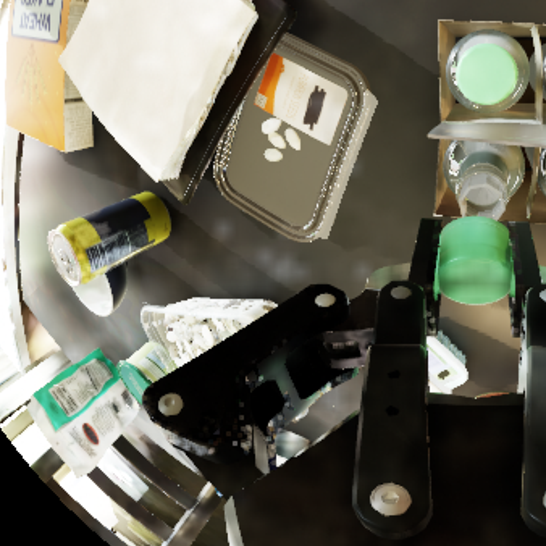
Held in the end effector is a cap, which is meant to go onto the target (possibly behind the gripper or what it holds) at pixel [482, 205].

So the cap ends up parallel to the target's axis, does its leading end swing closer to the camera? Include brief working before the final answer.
If it were straight, the cap would be seen about 25° from end-on
It's seen about 47° from end-on
Its back end leans 47 - 25 = 22° farther from the camera, so its leading end points closer to the camera
Answer: no
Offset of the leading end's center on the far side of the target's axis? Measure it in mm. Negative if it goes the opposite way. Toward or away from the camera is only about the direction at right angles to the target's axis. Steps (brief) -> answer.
Leading end at (475, 241), target at (482, 205)
Gap along the axis ≈ 38.4 mm
Pushed straight on, it lands at (478, 205)
Its miss has a component of 0.0 px closer to the camera
Scale that way ≈ 2.16 px/mm
Offset = 0.0 / 2.16 = 0.0 mm
Answer: 0.0
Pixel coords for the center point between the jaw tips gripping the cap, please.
(474, 242)
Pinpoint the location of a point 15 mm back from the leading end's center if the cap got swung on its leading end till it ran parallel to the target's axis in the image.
(474, 261)
